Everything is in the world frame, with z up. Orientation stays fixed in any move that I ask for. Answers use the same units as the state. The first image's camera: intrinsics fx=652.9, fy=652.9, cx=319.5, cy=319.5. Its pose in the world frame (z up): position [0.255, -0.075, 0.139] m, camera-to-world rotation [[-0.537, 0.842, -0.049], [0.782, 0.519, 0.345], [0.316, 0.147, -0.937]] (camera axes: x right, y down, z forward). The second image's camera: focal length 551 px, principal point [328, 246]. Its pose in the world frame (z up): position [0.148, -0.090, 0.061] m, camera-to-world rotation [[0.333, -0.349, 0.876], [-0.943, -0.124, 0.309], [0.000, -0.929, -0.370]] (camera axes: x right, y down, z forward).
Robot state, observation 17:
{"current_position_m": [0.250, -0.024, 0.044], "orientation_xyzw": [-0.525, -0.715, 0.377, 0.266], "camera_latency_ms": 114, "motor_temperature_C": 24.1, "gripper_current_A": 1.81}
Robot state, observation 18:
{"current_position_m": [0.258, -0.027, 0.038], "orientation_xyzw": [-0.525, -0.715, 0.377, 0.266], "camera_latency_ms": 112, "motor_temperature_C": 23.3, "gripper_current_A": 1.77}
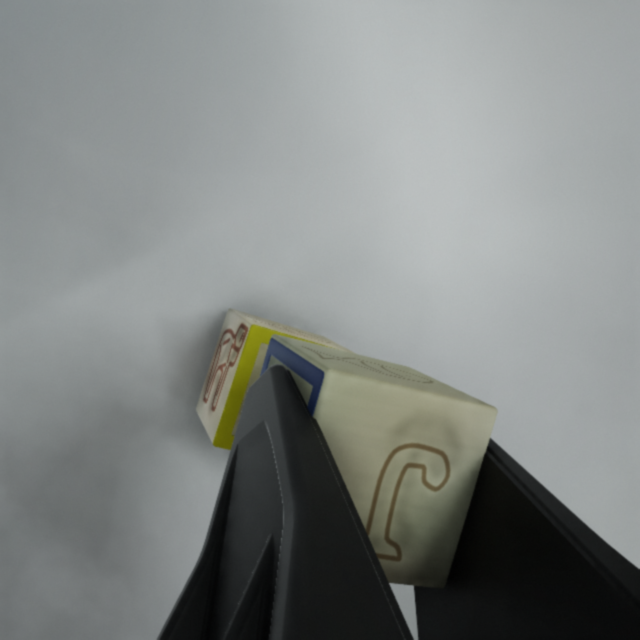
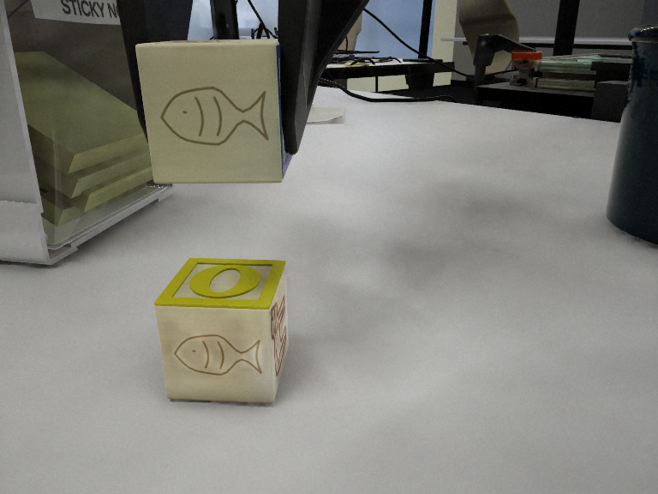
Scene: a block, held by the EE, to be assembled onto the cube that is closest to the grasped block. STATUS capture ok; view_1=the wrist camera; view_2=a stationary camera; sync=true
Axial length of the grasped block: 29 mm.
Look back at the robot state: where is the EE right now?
[0.258, -0.027, 0.038]
